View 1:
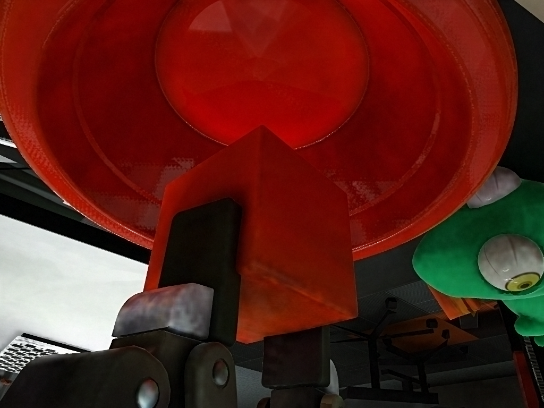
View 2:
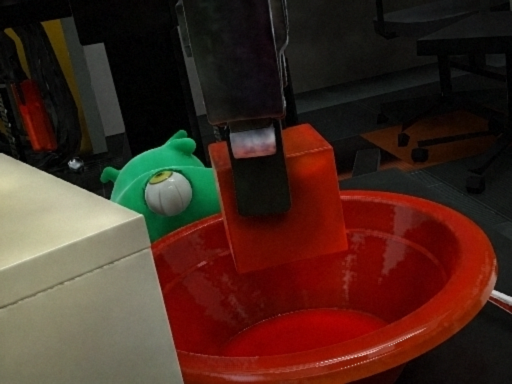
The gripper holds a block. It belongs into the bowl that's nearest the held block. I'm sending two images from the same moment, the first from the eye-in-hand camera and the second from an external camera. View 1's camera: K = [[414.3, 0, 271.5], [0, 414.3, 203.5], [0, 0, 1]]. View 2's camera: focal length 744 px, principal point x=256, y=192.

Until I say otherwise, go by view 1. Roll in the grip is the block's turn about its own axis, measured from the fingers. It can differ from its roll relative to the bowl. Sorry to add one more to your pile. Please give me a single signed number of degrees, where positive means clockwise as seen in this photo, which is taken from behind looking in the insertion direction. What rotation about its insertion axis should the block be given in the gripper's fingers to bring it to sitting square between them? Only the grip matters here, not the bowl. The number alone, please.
10.6
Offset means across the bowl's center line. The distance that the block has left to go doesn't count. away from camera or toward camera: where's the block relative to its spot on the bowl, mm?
away from camera, 1.7 mm
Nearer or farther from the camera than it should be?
farther
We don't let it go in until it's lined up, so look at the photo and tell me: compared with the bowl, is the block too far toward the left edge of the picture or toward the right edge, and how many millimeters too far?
Toward the right edge, 1.2 mm
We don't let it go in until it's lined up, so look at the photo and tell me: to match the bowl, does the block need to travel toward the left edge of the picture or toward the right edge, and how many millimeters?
Toward the left edge, 1.2 mm
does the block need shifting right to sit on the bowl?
no
